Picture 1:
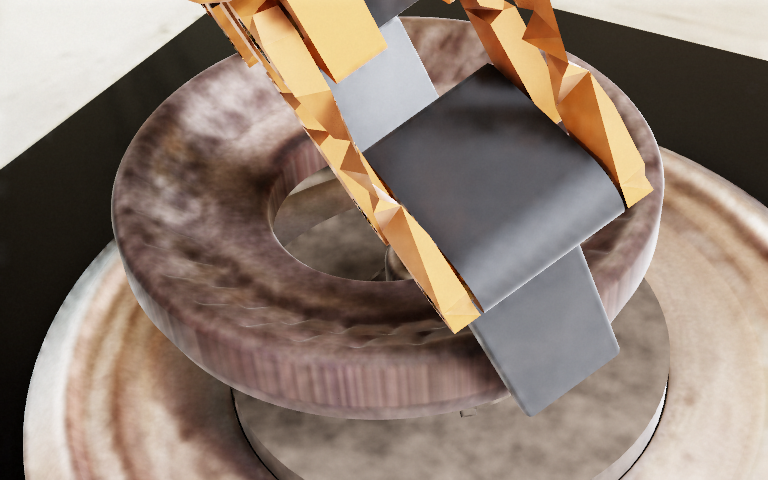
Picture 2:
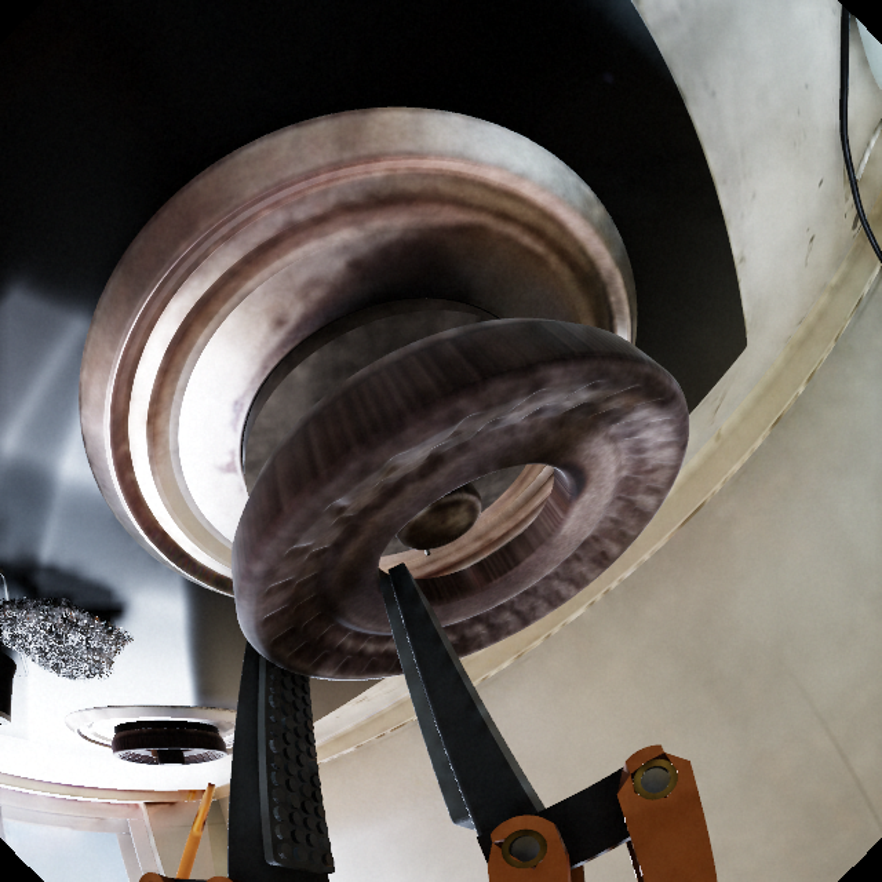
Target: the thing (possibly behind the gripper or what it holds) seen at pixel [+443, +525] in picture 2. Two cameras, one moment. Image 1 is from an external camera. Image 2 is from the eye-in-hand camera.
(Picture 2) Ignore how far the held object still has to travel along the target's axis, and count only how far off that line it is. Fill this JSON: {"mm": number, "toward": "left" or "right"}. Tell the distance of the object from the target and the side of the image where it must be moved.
{"mm": 6.7, "toward": "left"}

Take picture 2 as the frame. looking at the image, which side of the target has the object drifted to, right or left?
right

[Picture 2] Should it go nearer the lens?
No

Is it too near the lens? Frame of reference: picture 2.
Yes
